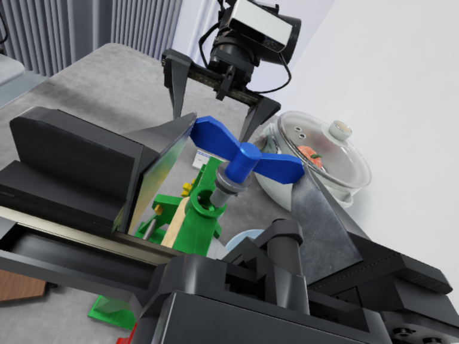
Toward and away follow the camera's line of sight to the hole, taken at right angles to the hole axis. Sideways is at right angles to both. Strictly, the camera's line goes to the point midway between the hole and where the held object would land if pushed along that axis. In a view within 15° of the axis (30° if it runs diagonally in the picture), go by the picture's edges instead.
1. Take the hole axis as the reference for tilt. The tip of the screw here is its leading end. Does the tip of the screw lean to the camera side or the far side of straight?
It leans to the camera side, by 3.8°.
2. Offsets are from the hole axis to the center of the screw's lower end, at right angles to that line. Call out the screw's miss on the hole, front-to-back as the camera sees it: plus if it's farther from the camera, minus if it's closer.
-7.3 mm
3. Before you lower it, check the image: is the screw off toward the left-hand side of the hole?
No
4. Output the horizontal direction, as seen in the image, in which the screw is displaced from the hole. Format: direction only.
right
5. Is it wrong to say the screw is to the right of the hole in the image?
No
